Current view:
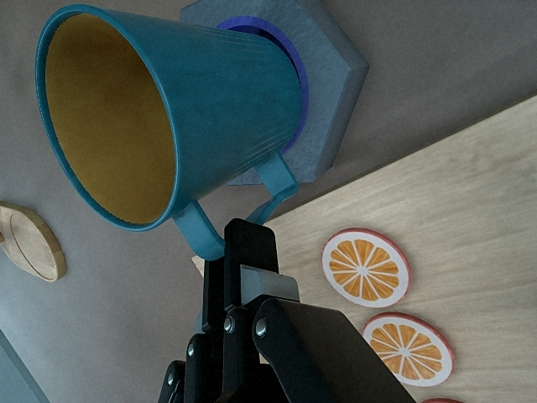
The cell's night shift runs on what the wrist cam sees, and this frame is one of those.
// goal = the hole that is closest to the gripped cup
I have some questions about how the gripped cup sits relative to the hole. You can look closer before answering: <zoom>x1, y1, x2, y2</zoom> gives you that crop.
<zoom>90, 0, 420, 330</zoom>
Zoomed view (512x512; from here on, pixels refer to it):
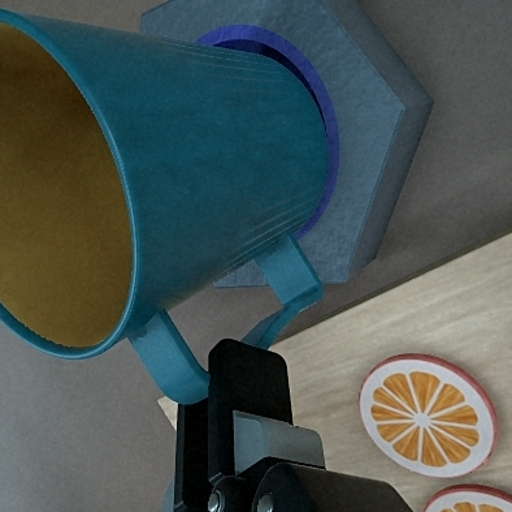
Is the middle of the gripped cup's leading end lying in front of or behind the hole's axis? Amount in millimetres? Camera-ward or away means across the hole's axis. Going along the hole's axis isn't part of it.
in front, 5.3 mm
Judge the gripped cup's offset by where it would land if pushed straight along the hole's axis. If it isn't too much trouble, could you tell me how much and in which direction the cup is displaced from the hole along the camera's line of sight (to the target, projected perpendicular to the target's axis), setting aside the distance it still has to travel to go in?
5.3 mm toward the camera
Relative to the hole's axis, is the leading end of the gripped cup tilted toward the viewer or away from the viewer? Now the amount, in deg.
0°
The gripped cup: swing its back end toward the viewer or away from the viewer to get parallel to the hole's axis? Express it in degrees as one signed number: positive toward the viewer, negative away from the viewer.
0
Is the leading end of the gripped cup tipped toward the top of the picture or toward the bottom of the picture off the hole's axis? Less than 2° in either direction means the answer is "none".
none
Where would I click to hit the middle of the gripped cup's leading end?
(249, 154)
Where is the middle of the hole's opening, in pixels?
(241, 147)
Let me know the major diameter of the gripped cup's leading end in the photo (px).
189 px
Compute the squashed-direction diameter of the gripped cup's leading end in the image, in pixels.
147 px
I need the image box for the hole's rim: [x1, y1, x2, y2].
[168, 39, 327, 240]
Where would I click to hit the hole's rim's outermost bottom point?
(263, 241)
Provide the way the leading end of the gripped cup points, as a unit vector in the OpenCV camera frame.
[0.53, -0.35, 0.77]
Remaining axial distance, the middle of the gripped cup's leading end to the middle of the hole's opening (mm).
3.1 mm
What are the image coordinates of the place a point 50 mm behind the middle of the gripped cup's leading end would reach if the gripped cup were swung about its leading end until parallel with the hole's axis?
(158, 177)
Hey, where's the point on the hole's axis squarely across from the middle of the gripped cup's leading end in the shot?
(236, 148)
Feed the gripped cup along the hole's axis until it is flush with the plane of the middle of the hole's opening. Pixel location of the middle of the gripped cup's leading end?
(254, 153)
